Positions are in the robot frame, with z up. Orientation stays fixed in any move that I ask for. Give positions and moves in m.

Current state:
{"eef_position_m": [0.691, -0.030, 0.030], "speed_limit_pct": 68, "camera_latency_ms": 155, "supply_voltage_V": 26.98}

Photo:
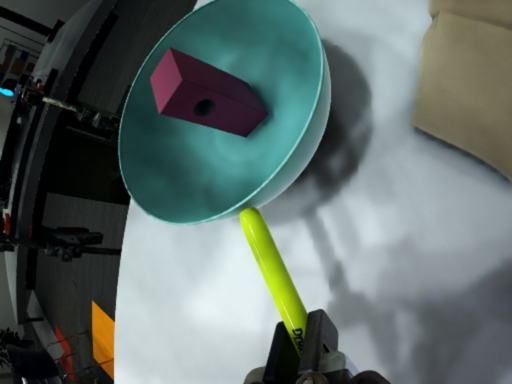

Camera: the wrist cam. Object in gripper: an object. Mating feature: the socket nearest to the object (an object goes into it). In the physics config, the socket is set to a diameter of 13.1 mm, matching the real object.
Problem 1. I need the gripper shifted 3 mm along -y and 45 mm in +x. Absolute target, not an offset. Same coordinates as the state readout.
[0.736, -0.033, 0.030]
